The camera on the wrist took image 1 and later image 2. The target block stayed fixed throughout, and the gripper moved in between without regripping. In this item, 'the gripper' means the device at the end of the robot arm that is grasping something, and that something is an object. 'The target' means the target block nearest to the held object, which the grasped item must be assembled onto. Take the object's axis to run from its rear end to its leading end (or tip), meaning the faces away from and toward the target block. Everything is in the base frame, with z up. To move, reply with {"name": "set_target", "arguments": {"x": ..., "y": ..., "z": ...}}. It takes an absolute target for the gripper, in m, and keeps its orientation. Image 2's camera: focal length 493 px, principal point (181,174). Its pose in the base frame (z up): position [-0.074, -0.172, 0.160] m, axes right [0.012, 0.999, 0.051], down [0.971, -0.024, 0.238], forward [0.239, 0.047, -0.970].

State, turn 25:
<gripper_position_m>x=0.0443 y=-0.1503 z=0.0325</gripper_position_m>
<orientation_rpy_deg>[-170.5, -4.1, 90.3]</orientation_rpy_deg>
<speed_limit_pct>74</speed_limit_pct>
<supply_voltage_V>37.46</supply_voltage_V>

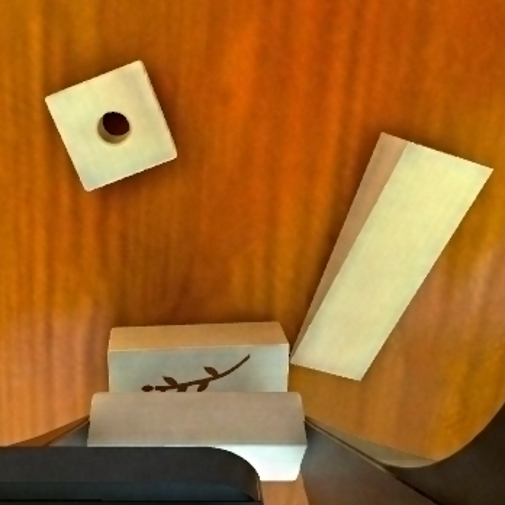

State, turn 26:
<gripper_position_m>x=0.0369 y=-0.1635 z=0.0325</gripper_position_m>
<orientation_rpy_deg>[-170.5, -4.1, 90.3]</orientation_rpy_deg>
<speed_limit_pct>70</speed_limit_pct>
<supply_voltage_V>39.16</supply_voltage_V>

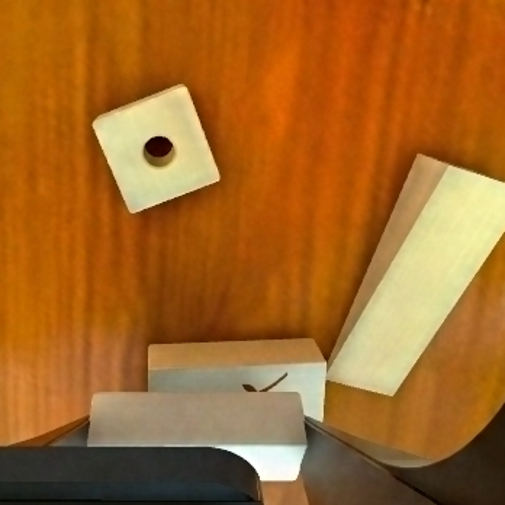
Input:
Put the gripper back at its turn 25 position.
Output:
{"name": "set_target", "arguments": {"x": 0.0443, "y": -0.1503, "z": 0.0325}}
